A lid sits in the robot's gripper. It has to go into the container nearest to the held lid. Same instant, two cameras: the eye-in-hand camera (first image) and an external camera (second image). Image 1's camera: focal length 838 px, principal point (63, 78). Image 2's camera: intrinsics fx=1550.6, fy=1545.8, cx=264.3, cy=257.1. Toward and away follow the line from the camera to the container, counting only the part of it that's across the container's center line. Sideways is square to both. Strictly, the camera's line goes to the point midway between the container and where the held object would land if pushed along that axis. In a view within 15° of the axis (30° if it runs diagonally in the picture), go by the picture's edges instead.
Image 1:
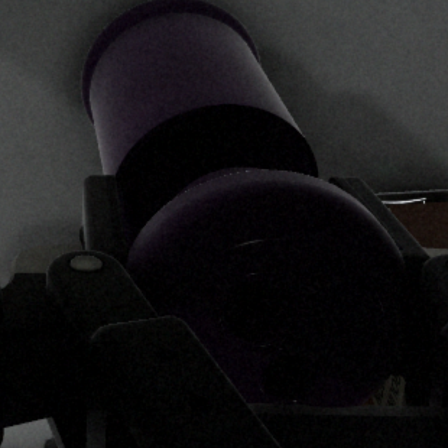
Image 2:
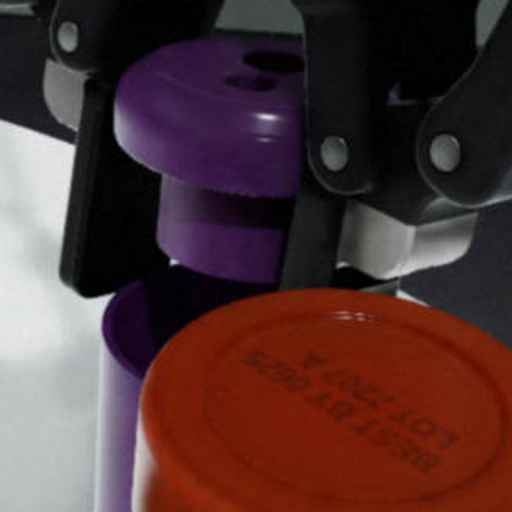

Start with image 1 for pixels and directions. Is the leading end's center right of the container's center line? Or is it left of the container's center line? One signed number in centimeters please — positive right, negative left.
0.11
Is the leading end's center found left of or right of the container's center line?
Right
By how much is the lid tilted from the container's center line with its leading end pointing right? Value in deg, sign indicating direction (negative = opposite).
1
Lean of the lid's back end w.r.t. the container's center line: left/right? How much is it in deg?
1° left
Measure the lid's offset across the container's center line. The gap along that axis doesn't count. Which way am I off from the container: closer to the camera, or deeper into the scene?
Closer to the camera.
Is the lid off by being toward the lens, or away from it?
Toward the lens, 1.6 mm.
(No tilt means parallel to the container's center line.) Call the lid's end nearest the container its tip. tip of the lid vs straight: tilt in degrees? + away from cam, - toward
+8°
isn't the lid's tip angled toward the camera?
no
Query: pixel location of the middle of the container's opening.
(214, 196)
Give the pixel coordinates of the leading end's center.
(237, 238)
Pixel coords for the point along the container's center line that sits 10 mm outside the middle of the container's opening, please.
(226, 226)
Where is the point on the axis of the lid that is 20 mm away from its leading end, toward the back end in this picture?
(259, 301)
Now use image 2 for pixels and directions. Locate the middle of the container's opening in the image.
(228, 327)
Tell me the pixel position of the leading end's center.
(244, 244)
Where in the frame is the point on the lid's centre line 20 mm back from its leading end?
(258, 130)
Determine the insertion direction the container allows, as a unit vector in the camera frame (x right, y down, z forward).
[-0.09, 0.84, 0.53]
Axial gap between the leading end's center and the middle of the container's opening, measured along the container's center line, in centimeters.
1.61 cm
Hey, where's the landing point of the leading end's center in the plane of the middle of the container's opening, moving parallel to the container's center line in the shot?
(237, 324)
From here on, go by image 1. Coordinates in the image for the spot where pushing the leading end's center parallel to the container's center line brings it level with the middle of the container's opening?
(217, 188)
